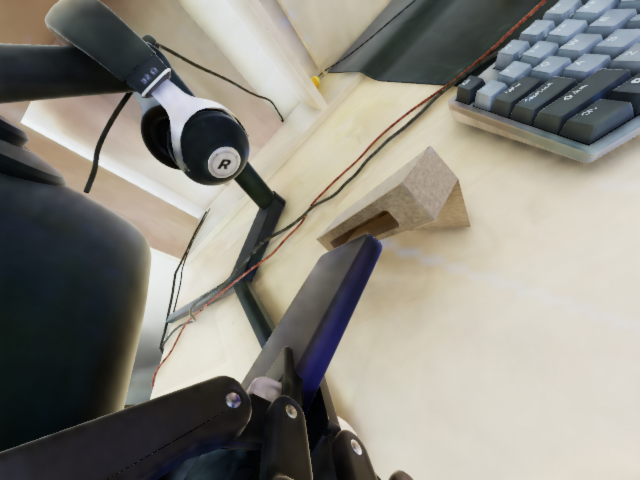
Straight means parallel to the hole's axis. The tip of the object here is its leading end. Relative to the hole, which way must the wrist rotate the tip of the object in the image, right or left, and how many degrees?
Right, 8 degrees
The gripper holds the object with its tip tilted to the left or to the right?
The tip is tilted to the left.
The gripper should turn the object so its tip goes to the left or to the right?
So the tip goes to the right.
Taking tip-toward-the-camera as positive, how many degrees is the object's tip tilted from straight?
3 degrees
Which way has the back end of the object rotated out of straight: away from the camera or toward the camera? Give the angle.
Away from the camera, 3°
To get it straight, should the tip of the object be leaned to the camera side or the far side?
Lean it 3° to the far side.
